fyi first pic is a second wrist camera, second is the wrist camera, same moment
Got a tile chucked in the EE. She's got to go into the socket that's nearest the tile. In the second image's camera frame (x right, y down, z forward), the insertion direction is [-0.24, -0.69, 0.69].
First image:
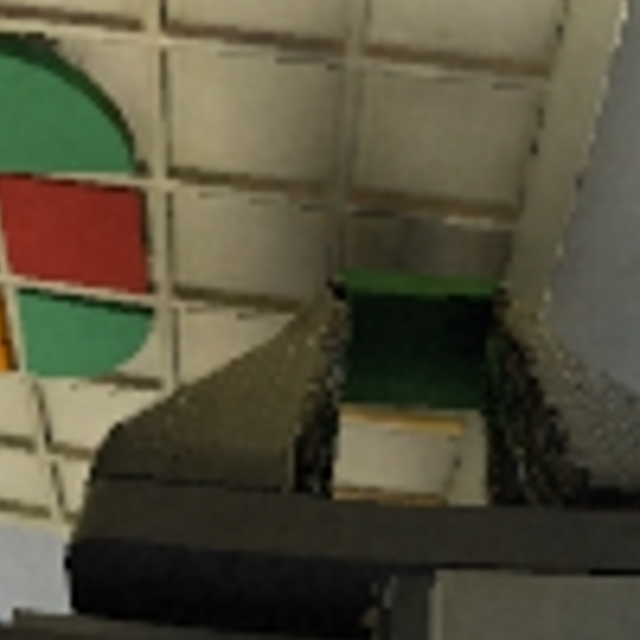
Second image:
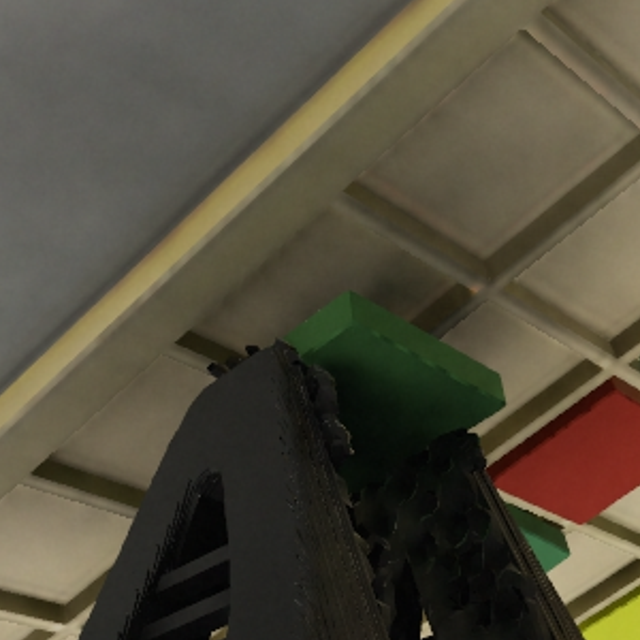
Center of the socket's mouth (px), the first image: (422, 279)
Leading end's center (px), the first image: (415, 333)
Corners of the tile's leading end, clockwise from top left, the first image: (339, 267), (505, 278), (485, 392), (332, 383)
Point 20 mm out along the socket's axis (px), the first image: (412, 373)
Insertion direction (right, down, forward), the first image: [0.11, -0.67, 0.74]
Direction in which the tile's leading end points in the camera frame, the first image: [0.04, -0.57, 0.82]
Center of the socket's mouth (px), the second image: (328, 317)
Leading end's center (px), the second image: (350, 386)
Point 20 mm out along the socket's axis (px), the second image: (365, 444)
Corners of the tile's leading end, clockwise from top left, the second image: (195, 400), (348, 286), (502, 373), (352, 469)
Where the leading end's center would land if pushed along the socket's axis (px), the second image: (330, 316)
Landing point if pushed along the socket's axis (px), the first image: (421, 280)
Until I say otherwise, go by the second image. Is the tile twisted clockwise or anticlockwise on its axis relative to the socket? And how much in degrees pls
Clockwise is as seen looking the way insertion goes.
Anticlockwise, 1°
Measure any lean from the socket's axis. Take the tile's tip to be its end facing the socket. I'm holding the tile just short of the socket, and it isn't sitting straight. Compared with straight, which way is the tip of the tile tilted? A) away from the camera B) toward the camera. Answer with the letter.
B
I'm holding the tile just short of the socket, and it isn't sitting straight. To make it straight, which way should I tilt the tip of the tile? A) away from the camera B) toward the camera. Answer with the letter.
A
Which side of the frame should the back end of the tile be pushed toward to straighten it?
Right
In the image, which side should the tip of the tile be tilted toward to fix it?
Left
